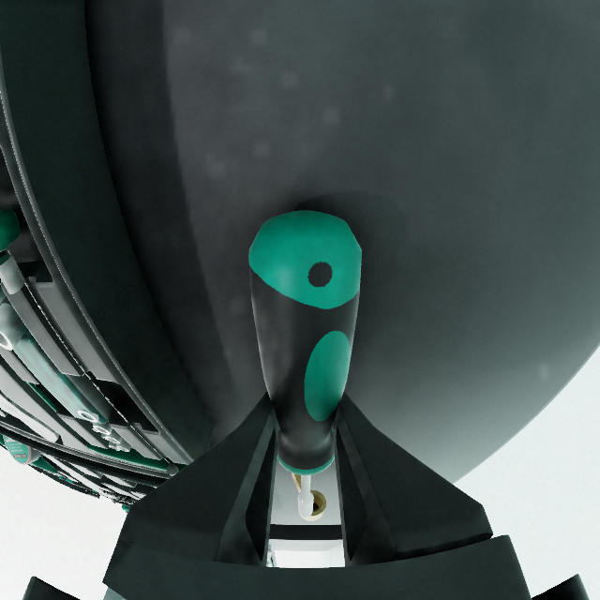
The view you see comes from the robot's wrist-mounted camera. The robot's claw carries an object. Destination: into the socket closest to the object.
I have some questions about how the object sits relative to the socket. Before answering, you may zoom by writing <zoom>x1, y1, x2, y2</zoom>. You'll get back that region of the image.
<zoom>270, 470, 370, 570</zoom>
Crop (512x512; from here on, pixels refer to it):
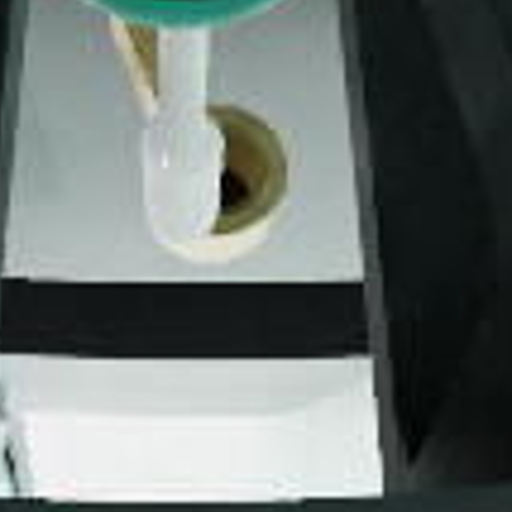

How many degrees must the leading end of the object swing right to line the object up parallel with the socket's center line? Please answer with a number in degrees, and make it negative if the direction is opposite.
0

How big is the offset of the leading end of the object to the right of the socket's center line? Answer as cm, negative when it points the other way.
-0.49

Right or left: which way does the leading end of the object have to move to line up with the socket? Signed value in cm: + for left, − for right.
-0.49

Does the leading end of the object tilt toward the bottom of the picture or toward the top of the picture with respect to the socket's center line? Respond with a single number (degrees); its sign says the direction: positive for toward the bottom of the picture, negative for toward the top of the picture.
+7

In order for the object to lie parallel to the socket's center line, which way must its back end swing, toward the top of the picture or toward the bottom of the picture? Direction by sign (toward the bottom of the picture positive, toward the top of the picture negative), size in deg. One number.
+7

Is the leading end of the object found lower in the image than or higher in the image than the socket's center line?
lower

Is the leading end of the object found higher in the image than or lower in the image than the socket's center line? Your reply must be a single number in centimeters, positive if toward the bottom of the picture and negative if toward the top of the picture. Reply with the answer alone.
+0.70

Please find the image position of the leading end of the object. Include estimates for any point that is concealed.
(181, 211)

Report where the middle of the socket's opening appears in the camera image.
(215, 169)

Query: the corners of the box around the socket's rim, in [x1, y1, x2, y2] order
[172, 130, 258, 209]

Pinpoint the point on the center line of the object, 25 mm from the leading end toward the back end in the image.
(182, 160)

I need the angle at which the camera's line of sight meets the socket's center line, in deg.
11°

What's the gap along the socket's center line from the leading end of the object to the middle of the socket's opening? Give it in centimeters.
Can't tell exactly from nearly end-on: about 0.00 to 1.80 cm. A look from the side would settle it.

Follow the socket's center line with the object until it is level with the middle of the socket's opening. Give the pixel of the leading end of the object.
(181, 215)
